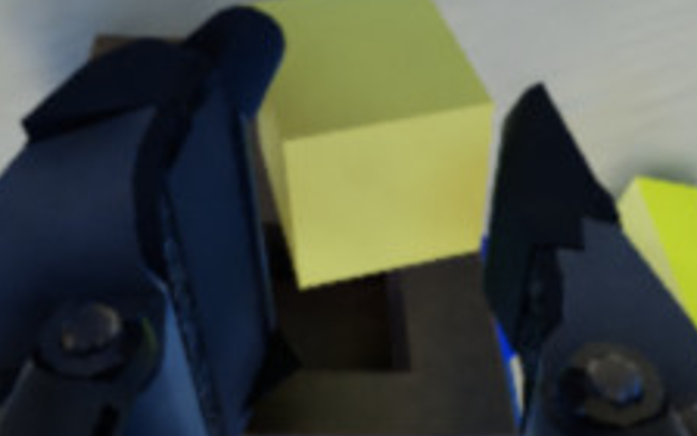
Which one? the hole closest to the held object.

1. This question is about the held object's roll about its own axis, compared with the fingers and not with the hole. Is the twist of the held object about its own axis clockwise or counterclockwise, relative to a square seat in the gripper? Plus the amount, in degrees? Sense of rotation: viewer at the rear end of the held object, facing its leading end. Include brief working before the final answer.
Across its leading end, its midline runs from (278, 212) to (445, 178)
Square in the fingers, that would run from (277, 194) to (450, 195)
So it's rolled about 17° counterclockwise
Final answer: 17° counterclockwise
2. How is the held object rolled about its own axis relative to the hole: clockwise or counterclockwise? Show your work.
Across its leading end, its midline runs from (278, 212) to (445, 178)
Matched to the hole, that would run from (277, 199) to (449, 190)
So it's rolled about 12° counterclockwise
Final answer: counterclockwise
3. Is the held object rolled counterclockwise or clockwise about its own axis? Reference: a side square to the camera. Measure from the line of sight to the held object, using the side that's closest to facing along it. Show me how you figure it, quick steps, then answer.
Across its leading end, its midline runs from (278, 212) to (445, 178)
Square to the camera, that would run from (277, 196) to (449, 192)
So it's rolled about 14° counterclockwise
Final answer: counterclockwise
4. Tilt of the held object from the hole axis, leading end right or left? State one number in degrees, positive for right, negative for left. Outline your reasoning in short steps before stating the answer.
Leading end at (363, 194)
20 mm back along its center line: (361, 96)
If it were straight, that would be at (377, 96)
The difference has a component of 16.3 px left
At about 6.95 px/mm, that's 16.3 / 6.95 = 2.3 mm
Its rear end leans asin(2.3 / 20) = 7° that way, so its leading end points right
Final answer: 7
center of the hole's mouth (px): (323, 291)
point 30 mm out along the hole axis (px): (336, 167)
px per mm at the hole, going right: 5.7
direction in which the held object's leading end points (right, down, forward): [0.02, 0.74, 0.67]
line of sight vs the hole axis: 39°
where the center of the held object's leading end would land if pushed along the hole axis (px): (349, 291)
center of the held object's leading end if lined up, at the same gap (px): (333, 194)
